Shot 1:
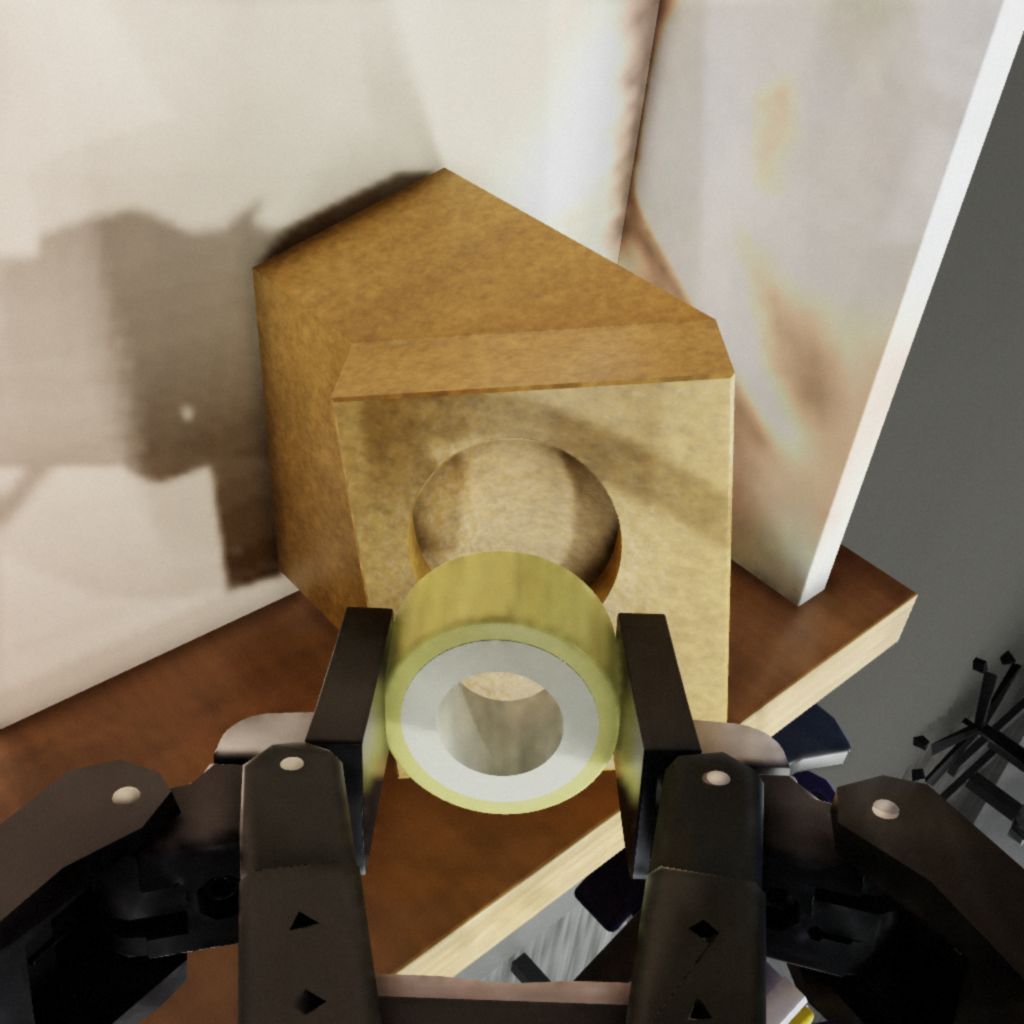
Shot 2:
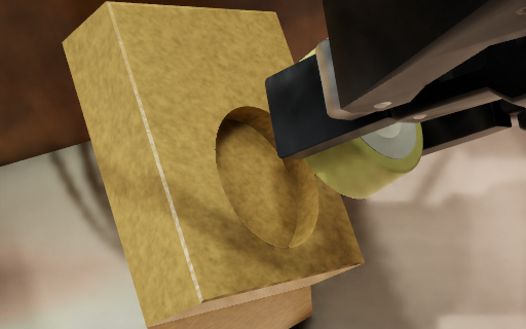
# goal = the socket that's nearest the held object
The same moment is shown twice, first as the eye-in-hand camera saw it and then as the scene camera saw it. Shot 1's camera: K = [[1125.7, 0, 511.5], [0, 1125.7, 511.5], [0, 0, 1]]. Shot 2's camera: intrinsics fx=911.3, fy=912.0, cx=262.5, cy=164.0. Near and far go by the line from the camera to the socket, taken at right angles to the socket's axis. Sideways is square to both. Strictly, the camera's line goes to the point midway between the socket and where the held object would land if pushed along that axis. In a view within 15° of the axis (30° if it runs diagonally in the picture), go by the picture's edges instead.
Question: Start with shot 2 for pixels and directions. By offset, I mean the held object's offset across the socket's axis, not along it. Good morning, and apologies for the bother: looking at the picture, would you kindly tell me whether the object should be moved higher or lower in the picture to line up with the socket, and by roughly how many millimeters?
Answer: Lower, by 2.2 mm

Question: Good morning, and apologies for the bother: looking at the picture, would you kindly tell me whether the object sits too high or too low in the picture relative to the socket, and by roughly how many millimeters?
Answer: Too high, by 2.2 mm

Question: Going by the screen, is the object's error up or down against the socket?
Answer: The error is up on the screen.

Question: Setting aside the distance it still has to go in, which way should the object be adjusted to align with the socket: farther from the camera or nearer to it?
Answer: Nearer

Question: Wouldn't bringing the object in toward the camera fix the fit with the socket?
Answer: Yes

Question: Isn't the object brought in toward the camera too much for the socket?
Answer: No

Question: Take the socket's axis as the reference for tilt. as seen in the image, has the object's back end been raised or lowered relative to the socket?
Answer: it's been raised.

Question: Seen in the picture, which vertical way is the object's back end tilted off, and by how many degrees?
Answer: Up, 5°

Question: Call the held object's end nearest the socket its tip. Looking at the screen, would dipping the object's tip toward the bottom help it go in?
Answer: No
